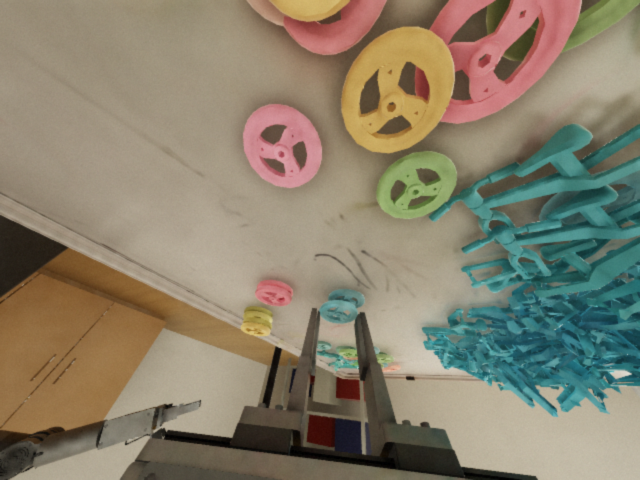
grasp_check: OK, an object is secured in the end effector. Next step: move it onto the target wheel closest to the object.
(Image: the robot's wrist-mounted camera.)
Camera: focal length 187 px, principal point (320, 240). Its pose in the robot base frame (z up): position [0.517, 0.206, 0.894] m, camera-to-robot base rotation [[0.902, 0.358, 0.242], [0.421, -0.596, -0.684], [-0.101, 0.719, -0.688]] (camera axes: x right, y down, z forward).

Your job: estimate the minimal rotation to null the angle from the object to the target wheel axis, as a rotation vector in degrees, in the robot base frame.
[6, 2, 0]

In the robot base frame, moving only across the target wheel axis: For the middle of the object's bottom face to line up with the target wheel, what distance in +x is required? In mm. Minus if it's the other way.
5.2

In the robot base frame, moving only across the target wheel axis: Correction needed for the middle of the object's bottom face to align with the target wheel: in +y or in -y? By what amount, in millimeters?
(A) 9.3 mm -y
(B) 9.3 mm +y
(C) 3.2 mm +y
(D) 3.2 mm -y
C

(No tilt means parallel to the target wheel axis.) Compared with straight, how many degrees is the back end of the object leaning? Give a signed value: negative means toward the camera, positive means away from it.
-7°

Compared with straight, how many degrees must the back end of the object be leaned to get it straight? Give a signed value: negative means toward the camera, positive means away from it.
+7°

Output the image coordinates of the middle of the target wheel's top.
(346, 302)

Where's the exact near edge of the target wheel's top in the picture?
(346, 293)

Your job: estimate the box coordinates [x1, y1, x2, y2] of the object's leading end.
[319, 298, 357, 319]

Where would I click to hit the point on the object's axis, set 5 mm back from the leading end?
(338, 315)

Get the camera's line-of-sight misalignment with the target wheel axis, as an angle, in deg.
64

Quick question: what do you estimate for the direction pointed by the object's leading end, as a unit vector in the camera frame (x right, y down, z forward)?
[0.09, -0.63, 0.77]

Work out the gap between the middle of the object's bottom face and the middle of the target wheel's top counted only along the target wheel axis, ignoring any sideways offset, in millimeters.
6.3

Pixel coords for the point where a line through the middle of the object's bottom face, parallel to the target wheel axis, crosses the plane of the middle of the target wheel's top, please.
(338, 302)

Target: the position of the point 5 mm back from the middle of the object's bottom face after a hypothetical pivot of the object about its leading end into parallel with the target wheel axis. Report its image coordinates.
(338, 315)
